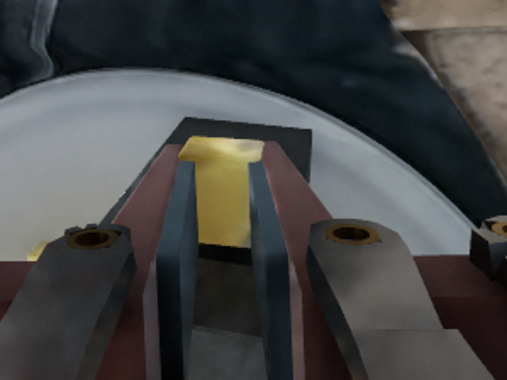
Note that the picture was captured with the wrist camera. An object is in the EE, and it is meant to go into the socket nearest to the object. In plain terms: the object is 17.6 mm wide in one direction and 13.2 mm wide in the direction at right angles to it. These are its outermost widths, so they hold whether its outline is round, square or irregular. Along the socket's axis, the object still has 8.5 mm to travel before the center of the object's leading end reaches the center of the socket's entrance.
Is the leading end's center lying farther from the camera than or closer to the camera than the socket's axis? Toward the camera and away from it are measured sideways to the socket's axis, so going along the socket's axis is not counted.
closer

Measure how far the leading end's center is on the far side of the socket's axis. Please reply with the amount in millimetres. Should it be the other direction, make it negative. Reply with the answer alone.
-11

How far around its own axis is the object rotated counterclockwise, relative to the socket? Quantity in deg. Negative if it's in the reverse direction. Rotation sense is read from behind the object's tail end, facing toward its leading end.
2

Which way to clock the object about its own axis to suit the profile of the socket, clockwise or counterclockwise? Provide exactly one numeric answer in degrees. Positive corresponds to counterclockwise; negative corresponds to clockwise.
-2

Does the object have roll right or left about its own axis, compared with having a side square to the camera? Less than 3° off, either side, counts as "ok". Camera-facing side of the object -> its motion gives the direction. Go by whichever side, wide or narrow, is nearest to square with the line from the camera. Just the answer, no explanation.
left

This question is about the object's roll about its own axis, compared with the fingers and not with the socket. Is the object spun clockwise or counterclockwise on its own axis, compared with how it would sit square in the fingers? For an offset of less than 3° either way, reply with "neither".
clockwise
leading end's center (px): (222, 231)
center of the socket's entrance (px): (223, 240)
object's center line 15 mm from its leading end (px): (222, 167)
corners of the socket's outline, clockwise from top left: (187, 217), (272, 229), (264, 268), (169, 253)
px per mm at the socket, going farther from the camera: 2.2
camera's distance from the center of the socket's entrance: 15.2 cm
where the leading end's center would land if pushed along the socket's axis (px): (221, 266)
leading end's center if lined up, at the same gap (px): (223, 208)
